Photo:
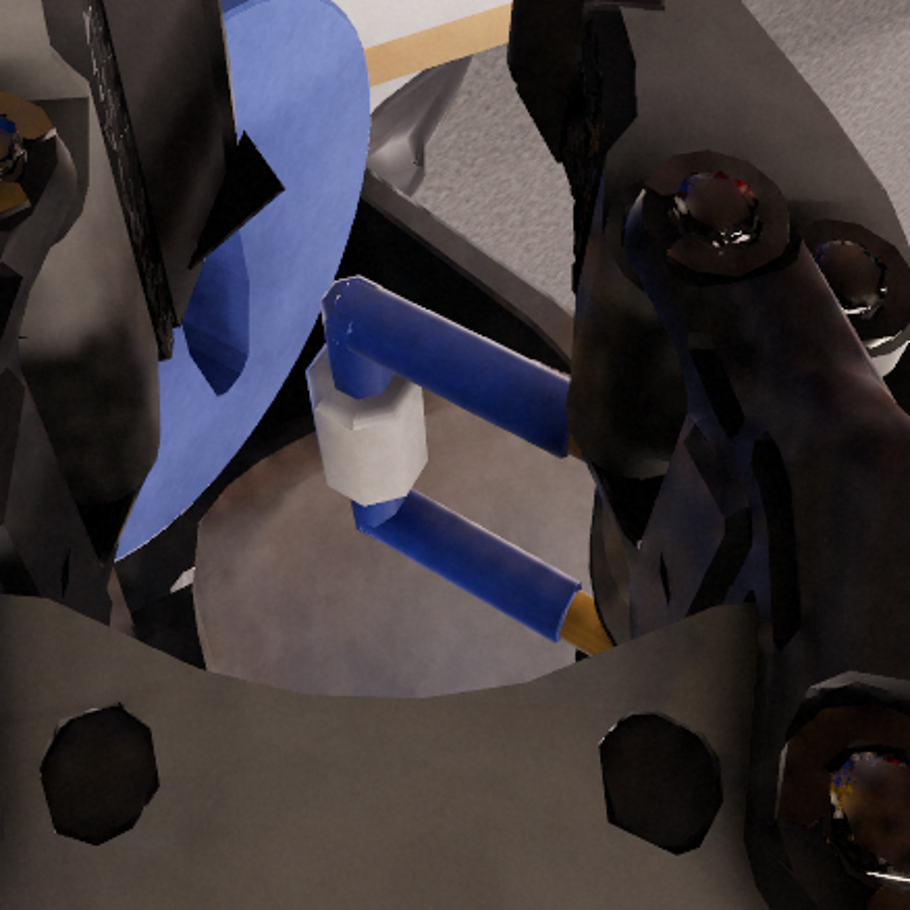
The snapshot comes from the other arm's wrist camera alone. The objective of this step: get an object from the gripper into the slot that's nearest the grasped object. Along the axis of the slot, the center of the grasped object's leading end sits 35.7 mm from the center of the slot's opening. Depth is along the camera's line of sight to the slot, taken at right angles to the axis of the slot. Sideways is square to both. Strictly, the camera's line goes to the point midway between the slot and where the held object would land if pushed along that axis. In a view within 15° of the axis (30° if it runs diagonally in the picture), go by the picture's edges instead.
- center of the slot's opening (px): (211,280)
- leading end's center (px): (324,393)
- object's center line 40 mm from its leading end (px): (532,504)
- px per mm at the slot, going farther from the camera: 2.3
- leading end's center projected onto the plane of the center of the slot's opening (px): (164,306)

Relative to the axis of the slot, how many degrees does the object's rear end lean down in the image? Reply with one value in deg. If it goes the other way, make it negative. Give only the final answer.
0

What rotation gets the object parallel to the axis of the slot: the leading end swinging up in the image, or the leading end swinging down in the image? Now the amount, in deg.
0 deg

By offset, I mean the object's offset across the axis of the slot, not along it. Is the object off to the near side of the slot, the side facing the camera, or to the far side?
near

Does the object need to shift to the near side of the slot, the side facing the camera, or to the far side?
far

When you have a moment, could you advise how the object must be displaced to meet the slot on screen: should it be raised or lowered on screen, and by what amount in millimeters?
Raised, 8.3 mm

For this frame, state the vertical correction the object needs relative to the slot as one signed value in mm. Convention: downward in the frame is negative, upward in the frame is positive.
+8.3 mm
